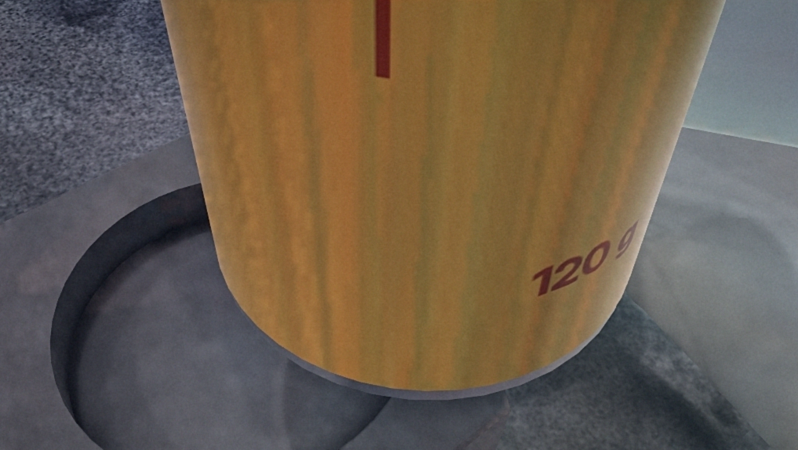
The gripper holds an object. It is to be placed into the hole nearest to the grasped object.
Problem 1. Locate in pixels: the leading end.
[423, 223]
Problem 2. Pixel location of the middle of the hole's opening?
[237, 310]
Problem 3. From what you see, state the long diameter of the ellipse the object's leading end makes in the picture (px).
408
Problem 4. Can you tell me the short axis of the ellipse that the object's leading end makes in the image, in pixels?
298
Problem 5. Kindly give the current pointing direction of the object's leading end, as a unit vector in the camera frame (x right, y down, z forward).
[-0.01, 0.69, 0.72]
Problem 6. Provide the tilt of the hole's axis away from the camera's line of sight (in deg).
33
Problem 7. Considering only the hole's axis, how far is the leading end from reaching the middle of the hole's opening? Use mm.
29 mm
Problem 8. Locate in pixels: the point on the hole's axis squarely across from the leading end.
[220, 214]
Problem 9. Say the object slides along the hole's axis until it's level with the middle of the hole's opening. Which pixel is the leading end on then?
[410, 318]
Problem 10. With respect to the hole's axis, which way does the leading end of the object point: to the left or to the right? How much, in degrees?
2° right
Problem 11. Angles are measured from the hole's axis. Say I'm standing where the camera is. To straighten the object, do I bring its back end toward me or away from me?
Toward
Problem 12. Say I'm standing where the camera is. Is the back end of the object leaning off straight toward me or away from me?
Away
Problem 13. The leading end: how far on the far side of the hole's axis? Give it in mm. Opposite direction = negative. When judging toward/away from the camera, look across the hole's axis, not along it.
-3
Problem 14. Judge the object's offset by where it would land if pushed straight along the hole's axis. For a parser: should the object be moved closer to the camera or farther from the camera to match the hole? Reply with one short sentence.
It should be moved farther from the camera.
